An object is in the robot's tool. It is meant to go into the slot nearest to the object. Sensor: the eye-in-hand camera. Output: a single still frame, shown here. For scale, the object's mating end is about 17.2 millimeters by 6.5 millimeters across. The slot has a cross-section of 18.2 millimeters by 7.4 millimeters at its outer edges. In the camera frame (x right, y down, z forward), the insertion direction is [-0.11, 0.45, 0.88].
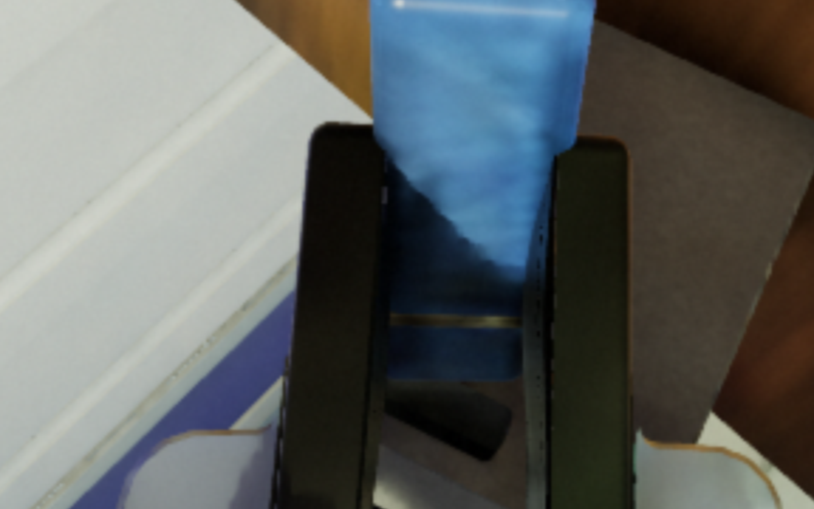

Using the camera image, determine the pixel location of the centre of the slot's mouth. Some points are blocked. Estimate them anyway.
(436, 404)
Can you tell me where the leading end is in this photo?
(448, 365)
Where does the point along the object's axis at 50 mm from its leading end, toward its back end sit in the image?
(488, 39)
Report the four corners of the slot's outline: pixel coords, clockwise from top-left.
(382, 344), (519, 412), (491, 467), (352, 396)
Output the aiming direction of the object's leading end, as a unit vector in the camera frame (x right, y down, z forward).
[-0.10, 0.61, 0.79]
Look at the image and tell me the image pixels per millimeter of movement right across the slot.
8.5
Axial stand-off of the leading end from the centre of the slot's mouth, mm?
13.6 mm
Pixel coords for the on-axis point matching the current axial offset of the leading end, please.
(444, 363)
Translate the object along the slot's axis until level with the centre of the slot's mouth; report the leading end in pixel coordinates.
(439, 406)
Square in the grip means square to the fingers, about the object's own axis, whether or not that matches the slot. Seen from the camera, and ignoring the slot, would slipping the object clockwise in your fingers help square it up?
Yes
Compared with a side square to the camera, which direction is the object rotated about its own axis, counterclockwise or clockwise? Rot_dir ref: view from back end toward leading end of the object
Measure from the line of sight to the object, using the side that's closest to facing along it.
counterclockwise
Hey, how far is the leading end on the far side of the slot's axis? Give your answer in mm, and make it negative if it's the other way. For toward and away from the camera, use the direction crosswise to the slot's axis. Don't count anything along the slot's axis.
-0.2
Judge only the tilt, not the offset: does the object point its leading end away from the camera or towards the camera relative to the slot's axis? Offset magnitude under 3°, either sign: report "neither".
towards
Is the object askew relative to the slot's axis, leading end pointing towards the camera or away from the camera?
towards
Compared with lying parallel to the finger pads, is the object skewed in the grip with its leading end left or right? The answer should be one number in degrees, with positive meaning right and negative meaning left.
-1
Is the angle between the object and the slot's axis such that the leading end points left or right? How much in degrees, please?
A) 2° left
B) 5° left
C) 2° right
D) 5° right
C
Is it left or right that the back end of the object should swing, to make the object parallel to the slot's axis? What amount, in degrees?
right, 2°
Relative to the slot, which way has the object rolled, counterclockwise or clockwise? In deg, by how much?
counterclockwise, 27°
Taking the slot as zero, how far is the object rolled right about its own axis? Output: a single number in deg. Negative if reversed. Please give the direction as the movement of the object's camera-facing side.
27
